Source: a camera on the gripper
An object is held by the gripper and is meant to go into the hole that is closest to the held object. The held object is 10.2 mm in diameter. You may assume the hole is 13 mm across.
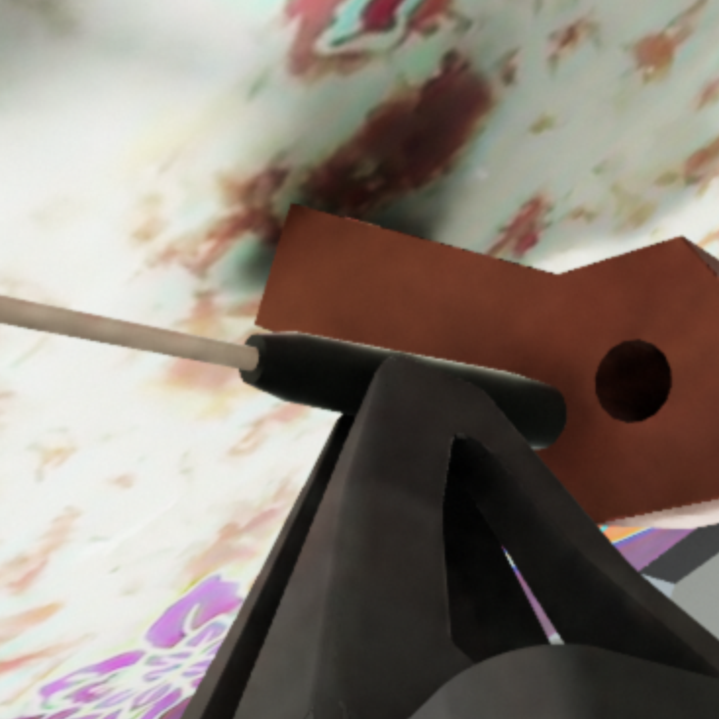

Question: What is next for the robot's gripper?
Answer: Swing the object's rear end 17° nearer to the camera, pivoting on its leading end. Shift the object 8.5 mm toward the top of the picture and 3.8 mm nearer to the camera. Then push it straight in.
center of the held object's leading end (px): (552, 418)
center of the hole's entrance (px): (632, 381)
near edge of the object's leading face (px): (572, 424)
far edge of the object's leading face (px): (533, 412)
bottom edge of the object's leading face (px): (545, 447)
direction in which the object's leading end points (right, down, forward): [0.68, 0.13, 0.72]
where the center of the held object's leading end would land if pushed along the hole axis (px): (598, 427)
